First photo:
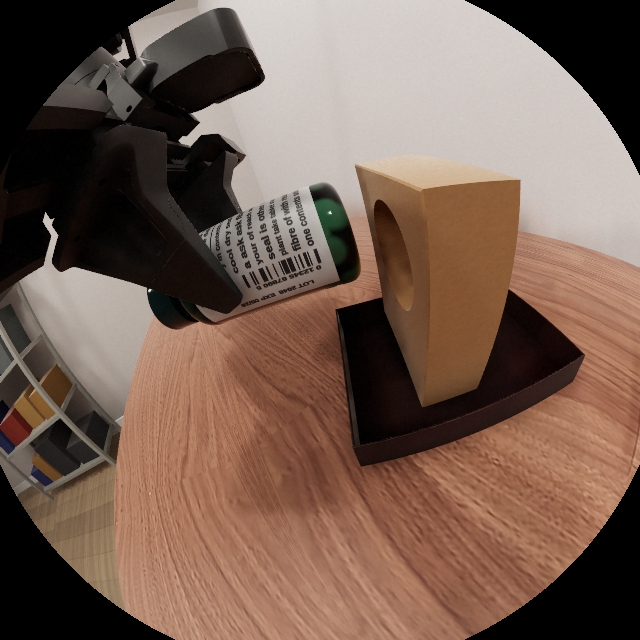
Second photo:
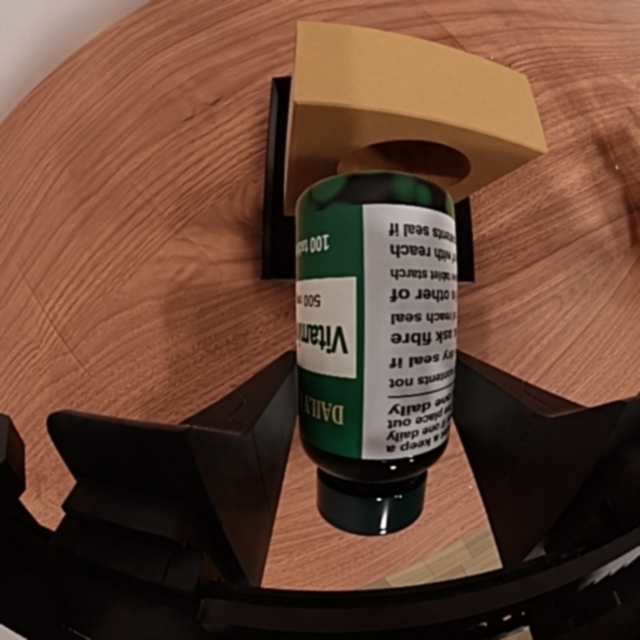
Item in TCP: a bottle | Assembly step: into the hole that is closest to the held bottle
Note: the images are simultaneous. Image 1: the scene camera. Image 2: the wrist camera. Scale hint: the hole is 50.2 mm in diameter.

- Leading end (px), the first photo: (347, 228)
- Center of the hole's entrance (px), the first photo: (391, 255)
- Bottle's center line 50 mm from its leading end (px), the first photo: (250, 262)
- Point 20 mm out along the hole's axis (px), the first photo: (348, 266)
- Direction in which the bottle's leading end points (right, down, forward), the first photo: [0.95, -0.28, -0.15]
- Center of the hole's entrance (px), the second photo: (404, 171)
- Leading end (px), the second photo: (374, 194)
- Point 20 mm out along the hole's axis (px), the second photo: (407, 222)
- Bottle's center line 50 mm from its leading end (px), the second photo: (376, 352)
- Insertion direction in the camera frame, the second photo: [0.00, -1.00, -0.03]
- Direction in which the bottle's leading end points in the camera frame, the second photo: [-0.01, -1.00, -0.06]
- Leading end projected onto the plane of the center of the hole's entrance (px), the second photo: (372, 153)
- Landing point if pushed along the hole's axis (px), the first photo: (377, 220)
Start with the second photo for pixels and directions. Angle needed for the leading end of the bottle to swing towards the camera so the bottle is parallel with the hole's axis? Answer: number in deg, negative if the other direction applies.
-2
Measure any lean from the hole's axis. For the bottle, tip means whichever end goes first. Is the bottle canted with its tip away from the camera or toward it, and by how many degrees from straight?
Tip toward the camera, 2°
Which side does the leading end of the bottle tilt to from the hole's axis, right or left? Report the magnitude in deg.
0°
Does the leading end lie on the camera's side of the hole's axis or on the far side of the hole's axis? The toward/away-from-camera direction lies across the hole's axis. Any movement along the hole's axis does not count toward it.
Camera's side
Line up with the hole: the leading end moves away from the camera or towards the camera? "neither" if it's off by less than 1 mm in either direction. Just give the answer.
Away
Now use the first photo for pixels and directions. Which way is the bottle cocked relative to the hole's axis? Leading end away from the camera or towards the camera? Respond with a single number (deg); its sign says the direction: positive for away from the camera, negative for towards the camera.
0
